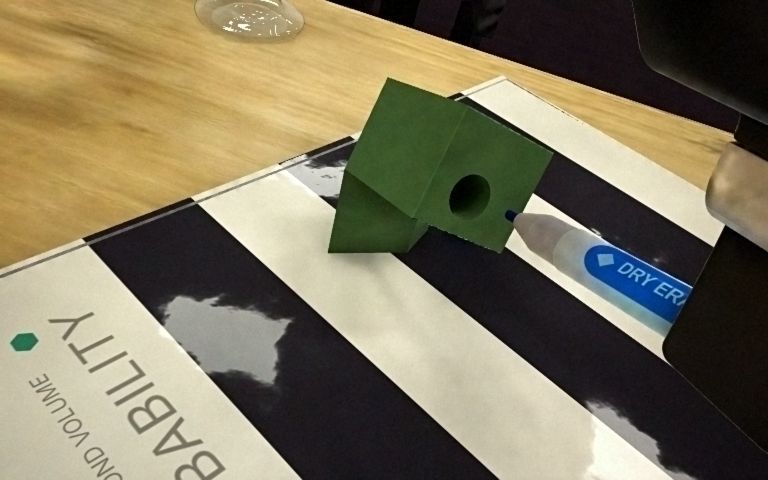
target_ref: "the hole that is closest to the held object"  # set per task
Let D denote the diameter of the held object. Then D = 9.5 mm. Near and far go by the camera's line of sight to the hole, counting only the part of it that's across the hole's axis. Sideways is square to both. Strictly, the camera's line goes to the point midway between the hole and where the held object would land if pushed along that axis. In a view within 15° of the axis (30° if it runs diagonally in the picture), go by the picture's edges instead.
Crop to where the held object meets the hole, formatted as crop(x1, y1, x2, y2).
crop(400, 80, 610, 290)
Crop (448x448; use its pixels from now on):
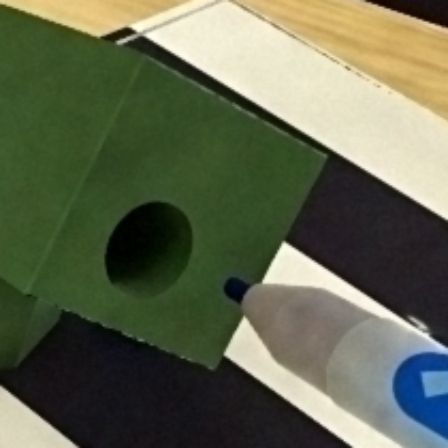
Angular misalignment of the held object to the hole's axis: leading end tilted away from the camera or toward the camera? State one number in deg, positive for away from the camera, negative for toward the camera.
-1
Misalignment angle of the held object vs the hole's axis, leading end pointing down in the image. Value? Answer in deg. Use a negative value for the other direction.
0
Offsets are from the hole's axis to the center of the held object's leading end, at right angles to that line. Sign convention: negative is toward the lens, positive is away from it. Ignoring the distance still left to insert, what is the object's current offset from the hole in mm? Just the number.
8.4
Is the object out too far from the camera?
Yes
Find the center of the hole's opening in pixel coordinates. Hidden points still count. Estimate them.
[149, 250]
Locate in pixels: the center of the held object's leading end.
[229, 284]
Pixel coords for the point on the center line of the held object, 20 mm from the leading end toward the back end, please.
[352, 355]
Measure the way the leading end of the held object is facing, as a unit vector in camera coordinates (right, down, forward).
[-0.42, -0.37, 0.83]
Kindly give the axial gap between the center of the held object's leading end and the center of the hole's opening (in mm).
4.1
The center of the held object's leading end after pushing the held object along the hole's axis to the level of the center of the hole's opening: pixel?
[207, 272]
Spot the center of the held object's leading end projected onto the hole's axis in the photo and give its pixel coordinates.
[170, 262]
